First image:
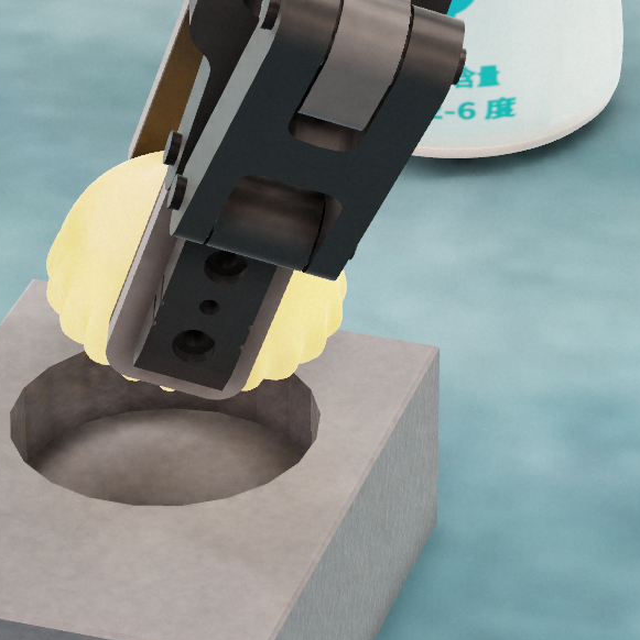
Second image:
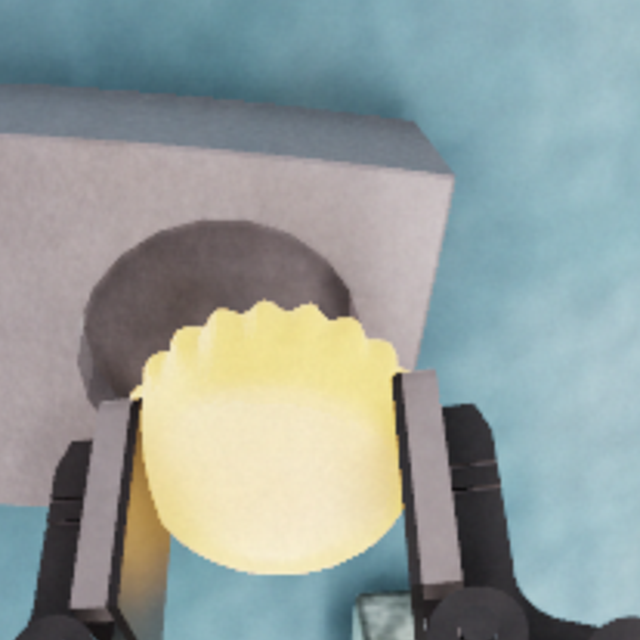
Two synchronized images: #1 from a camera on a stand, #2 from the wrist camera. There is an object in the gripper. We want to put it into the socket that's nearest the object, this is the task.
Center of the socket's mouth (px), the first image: x=164, y=419
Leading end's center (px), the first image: x=193, y=308
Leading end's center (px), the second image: x=278, y=415
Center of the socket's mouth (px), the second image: x=220, y=354
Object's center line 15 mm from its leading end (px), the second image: x=275, y=478
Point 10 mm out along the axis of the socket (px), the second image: x=222, y=383
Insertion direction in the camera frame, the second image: [-0.08, -0.53, 0.84]
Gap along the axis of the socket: 15.5 mm
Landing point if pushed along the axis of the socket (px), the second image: x=271, y=368
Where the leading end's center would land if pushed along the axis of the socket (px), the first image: x=195, y=391

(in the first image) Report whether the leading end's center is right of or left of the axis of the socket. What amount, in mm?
5.0 mm right

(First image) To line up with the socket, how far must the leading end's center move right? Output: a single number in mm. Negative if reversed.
-5.0

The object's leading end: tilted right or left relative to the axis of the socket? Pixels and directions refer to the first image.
Left

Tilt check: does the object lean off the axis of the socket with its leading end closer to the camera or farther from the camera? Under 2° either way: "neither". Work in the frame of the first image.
Farther

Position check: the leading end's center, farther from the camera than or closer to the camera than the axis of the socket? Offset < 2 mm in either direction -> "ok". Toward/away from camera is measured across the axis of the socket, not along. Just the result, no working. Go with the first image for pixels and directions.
Farther

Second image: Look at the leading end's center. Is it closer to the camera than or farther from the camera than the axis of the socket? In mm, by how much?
3.9 mm farther

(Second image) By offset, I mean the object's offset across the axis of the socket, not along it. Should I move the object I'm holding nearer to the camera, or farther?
I should move it nearer.

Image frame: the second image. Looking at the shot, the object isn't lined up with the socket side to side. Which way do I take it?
Left

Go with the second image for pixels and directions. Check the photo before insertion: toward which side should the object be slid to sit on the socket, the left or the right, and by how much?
The left, 8.4 mm

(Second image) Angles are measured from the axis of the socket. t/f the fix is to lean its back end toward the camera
true

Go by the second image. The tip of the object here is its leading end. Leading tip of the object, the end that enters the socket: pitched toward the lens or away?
Toward the lens
